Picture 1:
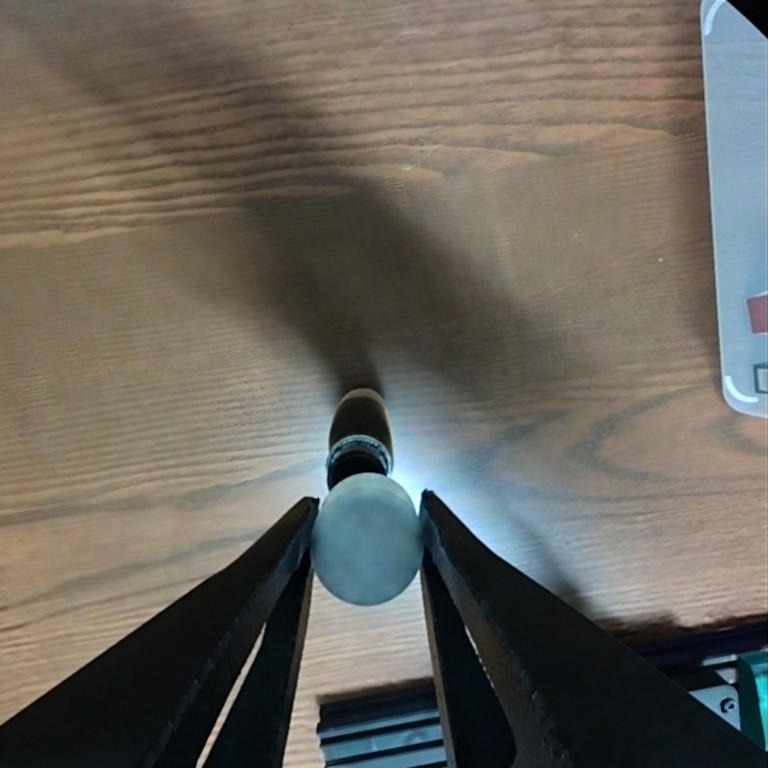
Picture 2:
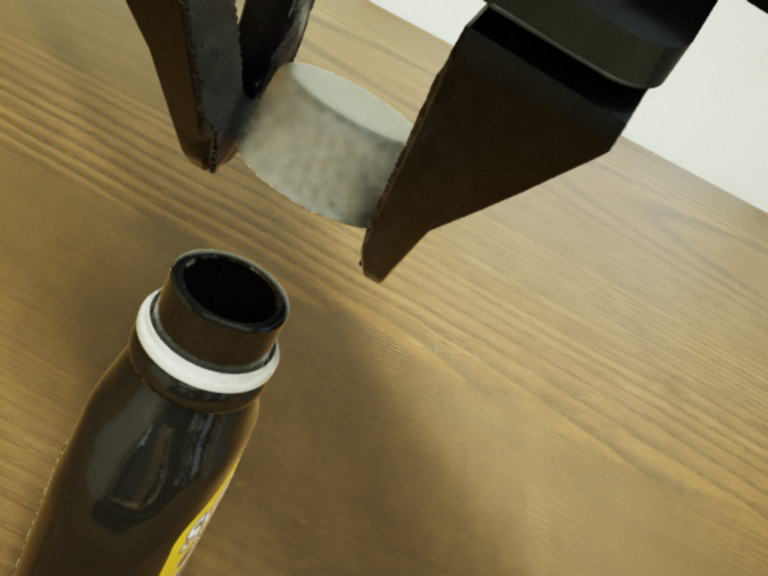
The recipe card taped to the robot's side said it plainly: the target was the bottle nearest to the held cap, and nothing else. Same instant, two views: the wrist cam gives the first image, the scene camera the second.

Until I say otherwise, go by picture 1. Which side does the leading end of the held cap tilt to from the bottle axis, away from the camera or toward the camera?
Away
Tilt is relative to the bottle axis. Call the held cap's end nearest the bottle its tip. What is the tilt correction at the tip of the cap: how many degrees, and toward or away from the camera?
11° toward the camera
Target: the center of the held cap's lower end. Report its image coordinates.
(368, 523)
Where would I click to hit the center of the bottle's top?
(356, 480)
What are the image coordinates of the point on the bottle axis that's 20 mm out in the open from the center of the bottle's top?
(352, 506)
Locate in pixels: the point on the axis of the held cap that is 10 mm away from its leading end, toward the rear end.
(367, 537)
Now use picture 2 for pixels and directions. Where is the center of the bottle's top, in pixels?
(231, 287)
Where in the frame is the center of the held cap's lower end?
(312, 181)
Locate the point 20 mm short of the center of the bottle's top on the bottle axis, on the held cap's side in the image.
(269, 206)
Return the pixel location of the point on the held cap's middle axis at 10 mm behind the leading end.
(339, 133)
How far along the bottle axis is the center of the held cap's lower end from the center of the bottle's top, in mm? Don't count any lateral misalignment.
29.6 mm
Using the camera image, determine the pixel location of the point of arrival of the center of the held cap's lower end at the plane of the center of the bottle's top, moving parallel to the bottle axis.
(253, 303)
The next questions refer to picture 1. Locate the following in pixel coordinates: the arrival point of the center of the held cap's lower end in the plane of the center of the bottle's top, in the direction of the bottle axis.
(370, 481)
